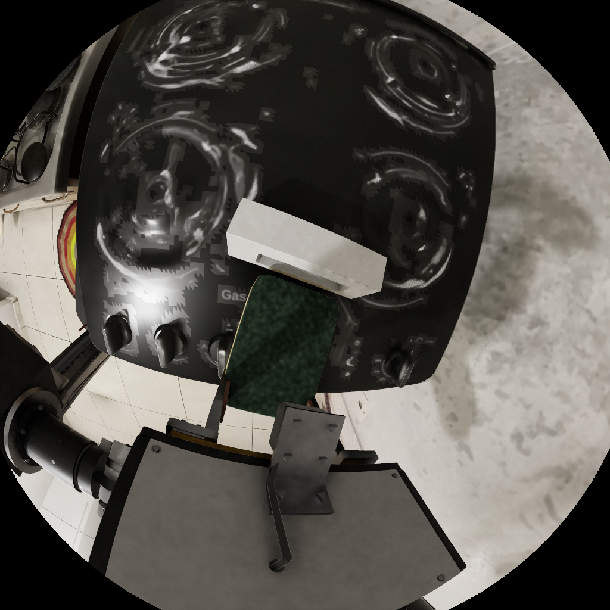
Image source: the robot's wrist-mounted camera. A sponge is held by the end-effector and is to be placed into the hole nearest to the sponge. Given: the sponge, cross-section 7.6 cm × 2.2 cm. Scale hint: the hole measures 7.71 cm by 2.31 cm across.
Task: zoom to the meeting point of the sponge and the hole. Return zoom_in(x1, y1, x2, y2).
zoom_in(130, 190, 400, 460)
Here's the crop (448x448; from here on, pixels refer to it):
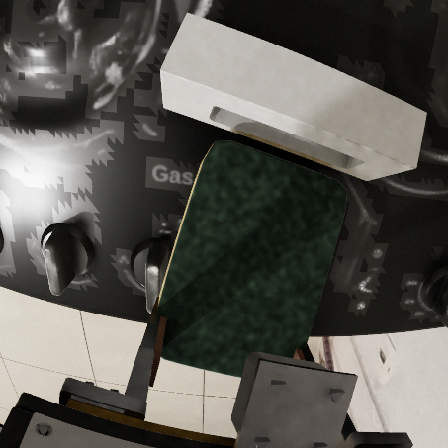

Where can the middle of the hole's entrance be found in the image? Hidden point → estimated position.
(286, 139)

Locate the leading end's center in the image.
(280, 162)

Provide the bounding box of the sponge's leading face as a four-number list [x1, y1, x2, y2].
[220, 138, 338, 183]

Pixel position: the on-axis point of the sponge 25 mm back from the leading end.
(266, 208)

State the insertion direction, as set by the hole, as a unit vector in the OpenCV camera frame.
[0.28, -0.94, 0.18]

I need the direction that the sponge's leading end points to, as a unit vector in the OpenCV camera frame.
[0.28, -0.94, 0.17]

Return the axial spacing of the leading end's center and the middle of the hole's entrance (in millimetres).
7.8

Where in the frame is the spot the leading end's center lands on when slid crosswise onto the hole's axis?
(281, 154)

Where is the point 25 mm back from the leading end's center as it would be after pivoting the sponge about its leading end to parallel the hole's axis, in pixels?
(266, 208)

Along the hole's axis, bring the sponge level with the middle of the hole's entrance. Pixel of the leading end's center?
(285, 148)

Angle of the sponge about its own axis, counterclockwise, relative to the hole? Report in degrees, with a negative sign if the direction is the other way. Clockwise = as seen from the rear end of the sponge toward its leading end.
-1

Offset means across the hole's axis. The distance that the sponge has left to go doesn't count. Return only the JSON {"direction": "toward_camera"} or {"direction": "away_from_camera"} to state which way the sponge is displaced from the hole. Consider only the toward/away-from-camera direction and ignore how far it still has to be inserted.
{"direction": "away_from_camera"}
